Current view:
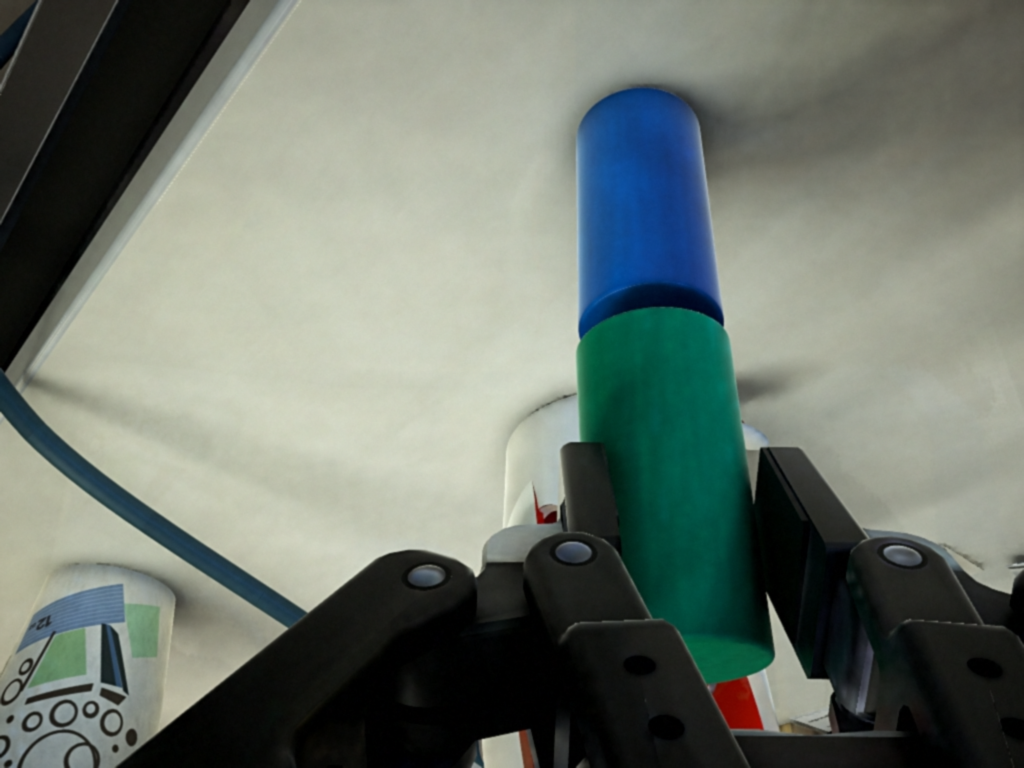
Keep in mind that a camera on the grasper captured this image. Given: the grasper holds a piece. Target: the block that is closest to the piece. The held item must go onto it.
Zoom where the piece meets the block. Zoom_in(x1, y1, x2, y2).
zoom_in(320, 80, 900, 660)
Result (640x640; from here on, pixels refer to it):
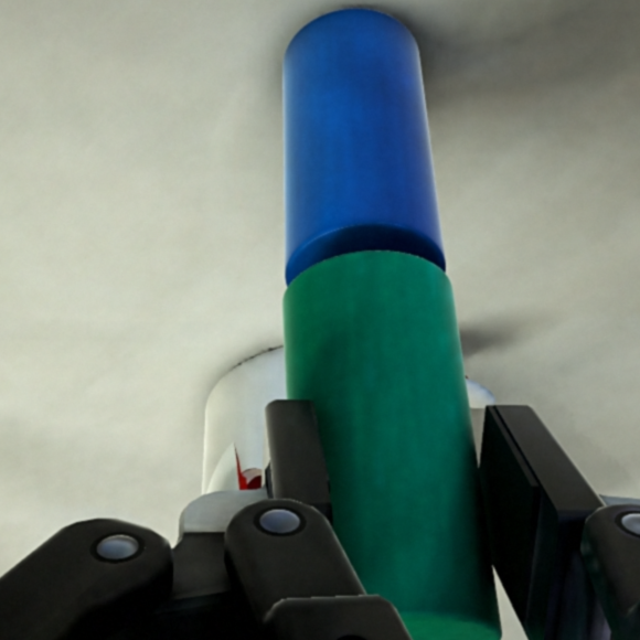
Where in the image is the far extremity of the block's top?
(368, 325)
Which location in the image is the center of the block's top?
(365, 277)
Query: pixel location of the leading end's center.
(366, 297)
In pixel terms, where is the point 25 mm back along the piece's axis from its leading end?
(378, 426)
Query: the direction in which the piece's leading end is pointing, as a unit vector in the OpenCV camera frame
[-0.01, -0.86, 0.51]
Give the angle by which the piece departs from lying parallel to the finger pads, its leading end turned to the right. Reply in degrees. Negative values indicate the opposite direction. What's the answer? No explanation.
-1
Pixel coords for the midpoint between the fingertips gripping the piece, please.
(386, 461)
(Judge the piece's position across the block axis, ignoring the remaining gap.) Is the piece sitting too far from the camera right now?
No
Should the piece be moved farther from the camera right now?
Yes
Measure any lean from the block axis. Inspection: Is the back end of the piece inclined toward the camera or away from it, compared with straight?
The back end is inclined 6° away from the camera.
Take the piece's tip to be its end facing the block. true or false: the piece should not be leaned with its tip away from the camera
false
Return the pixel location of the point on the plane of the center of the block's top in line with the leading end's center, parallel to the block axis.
(363, 255)
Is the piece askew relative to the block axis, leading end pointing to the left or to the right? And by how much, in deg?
left, 1°
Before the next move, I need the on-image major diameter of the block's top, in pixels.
162 px
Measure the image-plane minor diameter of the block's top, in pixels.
101 px
